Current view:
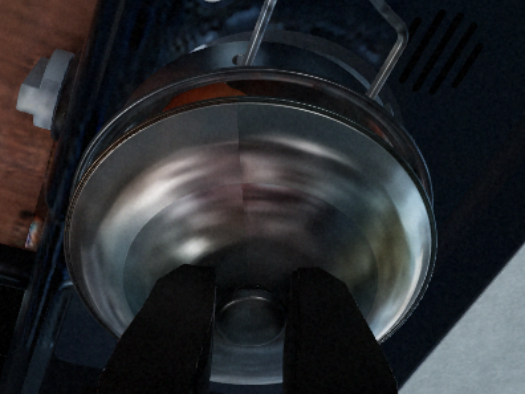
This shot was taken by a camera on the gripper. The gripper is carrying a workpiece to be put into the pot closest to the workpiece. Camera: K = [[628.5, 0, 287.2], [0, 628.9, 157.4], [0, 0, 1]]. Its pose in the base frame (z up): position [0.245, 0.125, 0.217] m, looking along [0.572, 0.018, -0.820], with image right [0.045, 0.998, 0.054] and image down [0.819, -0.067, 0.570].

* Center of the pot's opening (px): (254, 227)
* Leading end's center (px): (252, 257)
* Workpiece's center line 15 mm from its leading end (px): (251, 298)
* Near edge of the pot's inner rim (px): (252, 71)
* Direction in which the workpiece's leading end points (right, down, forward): [-0.03, -0.53, 0.85]
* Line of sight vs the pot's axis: 41 degrees
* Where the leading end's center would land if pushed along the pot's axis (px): (251, 222)
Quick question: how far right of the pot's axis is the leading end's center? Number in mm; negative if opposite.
-0.7
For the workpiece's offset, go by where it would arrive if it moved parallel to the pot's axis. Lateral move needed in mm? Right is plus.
0.7 mm
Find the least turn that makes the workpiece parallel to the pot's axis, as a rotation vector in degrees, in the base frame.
[-1, 3, 0]
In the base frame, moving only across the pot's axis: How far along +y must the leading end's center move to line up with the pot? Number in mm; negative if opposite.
+0.6
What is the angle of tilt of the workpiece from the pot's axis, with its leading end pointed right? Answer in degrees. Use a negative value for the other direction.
+1
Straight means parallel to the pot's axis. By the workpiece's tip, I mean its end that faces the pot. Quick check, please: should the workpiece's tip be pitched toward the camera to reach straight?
Yes
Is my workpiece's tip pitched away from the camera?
Yes.
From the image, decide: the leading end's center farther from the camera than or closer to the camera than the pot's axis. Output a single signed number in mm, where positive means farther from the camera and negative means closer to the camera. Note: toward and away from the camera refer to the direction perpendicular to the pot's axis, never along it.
-2.1
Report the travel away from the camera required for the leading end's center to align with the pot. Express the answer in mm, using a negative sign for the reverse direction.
+2.1
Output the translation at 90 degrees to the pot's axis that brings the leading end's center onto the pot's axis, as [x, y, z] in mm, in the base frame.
[2.1, 0.6, 0.0]
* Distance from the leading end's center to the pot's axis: 2.2 mm
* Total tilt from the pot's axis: 3 degrees
